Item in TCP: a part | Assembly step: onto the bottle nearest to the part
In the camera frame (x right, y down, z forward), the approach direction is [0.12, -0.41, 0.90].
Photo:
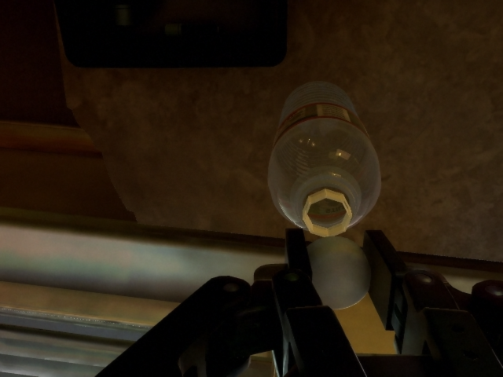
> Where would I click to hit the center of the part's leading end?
x=332, y=267
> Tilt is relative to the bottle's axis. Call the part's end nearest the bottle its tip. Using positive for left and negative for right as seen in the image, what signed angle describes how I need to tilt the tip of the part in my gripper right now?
-6°
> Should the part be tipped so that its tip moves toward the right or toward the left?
Its tip should move toward the right.
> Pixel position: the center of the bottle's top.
x=327, y=217
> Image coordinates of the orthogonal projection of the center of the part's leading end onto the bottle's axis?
x=330, y=253
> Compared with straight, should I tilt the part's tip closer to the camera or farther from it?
Closer to the camera.
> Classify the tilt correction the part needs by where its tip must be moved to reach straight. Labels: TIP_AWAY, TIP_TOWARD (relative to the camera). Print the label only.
TIP_TOWARD
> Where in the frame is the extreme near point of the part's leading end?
x=328, y=235
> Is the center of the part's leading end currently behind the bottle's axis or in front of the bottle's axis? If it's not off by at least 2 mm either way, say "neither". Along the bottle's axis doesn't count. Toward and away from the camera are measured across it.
Behind
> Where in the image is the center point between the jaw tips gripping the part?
x=331, y=251
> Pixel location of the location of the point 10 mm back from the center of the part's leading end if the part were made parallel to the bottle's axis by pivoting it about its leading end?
x=333, y=282
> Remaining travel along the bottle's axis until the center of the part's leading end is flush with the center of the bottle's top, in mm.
31 mm
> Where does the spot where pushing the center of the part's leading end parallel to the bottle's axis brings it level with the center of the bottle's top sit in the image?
x=328, y=229
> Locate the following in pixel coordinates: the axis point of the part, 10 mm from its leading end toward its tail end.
x=335, y=280
